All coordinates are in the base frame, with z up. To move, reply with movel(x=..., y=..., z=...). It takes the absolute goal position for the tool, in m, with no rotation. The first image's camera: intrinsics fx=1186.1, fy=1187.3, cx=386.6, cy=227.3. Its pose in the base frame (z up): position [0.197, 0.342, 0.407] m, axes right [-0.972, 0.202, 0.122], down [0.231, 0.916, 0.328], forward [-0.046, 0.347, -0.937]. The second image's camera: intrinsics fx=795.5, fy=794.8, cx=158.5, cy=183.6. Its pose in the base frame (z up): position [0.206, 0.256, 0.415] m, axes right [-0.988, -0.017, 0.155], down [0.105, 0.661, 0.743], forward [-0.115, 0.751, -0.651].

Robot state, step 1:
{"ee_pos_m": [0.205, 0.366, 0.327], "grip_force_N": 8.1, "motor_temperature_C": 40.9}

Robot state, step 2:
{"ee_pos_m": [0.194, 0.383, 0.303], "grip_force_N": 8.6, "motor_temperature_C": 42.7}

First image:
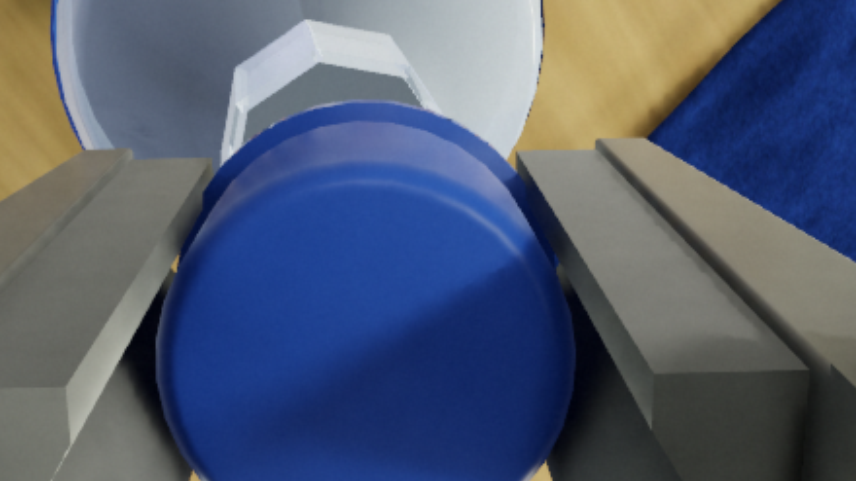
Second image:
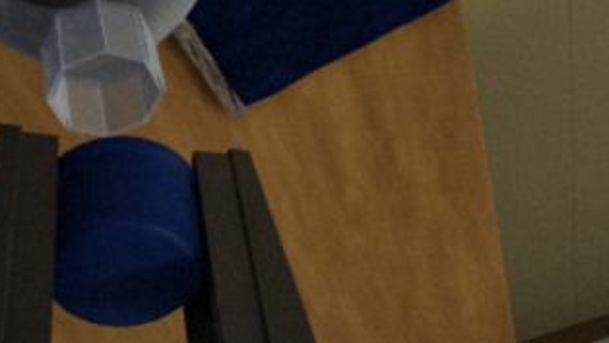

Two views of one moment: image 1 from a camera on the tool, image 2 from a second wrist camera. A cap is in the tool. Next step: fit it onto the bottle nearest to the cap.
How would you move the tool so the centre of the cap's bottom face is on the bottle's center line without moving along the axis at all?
movel(x=0.193, y=0.381, z=0.303)
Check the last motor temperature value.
42.7 C
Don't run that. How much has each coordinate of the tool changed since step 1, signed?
[-0.011, 0.017, -0.024]
